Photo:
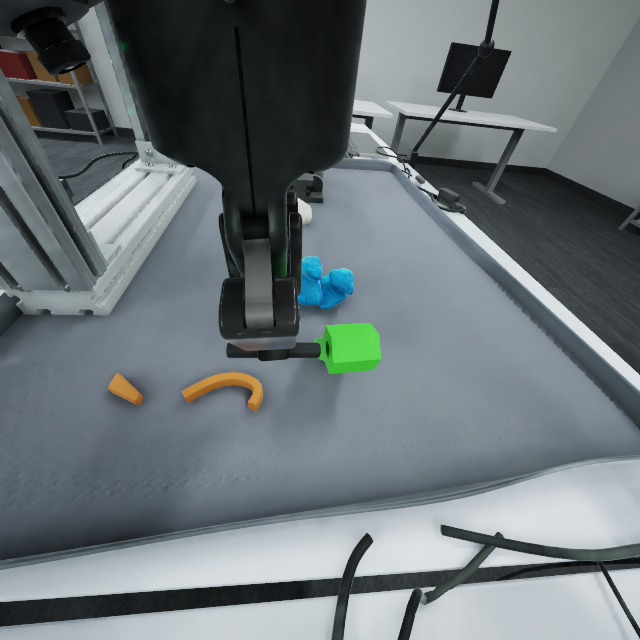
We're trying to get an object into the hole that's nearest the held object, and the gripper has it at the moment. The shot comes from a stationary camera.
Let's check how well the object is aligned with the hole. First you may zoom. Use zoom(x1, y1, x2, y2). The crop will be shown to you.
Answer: zoom(250, 290, 350, 390)
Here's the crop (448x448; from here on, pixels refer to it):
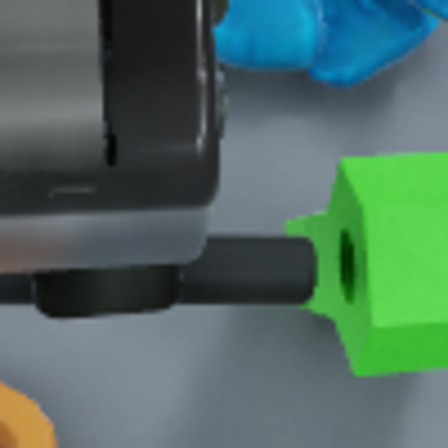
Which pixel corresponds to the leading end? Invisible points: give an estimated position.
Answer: (312, 269)
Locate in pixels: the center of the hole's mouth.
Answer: (347, 266)
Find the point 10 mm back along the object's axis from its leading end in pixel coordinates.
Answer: (254, 269)
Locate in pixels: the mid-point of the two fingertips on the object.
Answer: (114, 265)
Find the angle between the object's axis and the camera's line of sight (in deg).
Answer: 78
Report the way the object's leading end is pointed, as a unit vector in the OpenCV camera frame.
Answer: [0.98, 0.03, 0.20]
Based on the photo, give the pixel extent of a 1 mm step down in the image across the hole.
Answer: 5.7
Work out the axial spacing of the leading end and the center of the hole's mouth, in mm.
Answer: 6.9
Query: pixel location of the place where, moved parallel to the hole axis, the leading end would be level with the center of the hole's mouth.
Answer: (352, 266)
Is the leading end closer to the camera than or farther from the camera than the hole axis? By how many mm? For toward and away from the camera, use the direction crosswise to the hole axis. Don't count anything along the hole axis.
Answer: Can't tell exactly from this view: probably between 12.0 mm closer and 4.0 mm farther. A closer look or another angle would help.
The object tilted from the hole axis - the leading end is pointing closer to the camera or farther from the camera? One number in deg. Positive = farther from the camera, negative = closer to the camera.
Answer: +1
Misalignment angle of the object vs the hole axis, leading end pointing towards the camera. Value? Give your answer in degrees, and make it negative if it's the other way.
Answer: -1
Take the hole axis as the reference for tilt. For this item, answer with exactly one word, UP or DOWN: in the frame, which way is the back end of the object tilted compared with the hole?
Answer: UP
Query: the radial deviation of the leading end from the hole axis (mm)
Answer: 4.2
